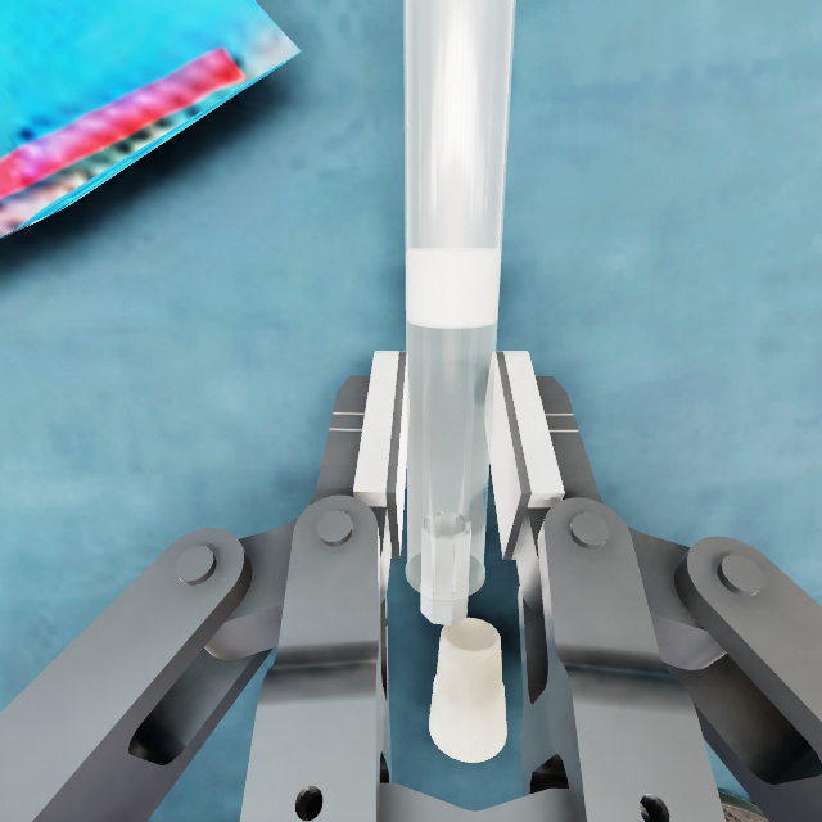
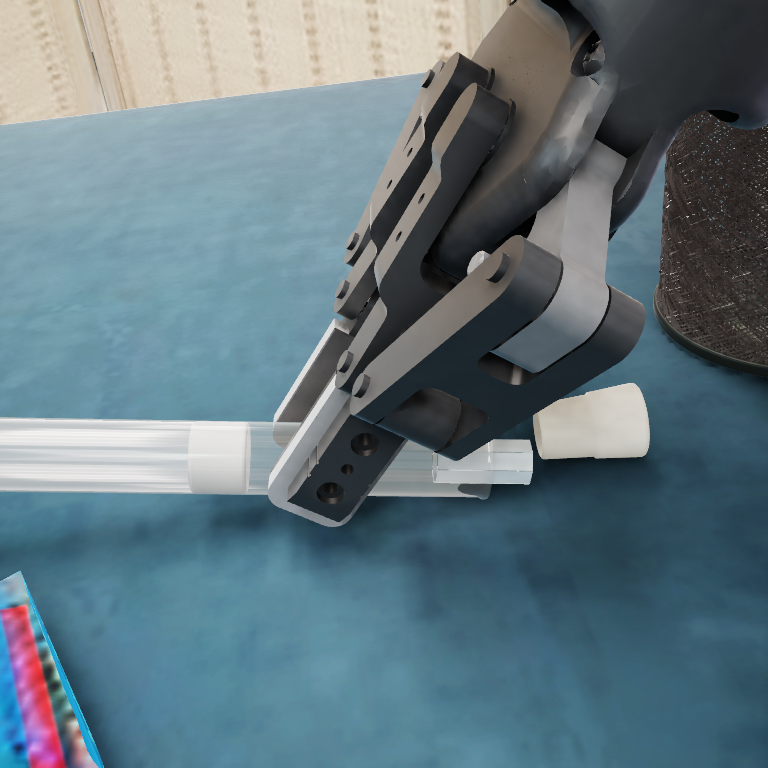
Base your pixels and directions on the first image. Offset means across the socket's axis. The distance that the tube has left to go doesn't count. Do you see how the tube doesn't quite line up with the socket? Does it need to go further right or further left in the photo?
It needs to go further right.
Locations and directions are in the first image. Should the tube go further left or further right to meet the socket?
right
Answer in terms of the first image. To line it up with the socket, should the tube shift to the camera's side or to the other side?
the camera's side
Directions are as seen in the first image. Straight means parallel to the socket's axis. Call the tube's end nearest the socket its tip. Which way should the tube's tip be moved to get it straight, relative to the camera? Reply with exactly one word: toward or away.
toward
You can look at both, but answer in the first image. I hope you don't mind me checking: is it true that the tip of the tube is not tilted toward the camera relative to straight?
Yes
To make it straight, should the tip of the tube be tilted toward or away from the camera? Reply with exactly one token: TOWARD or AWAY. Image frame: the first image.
TOWARD
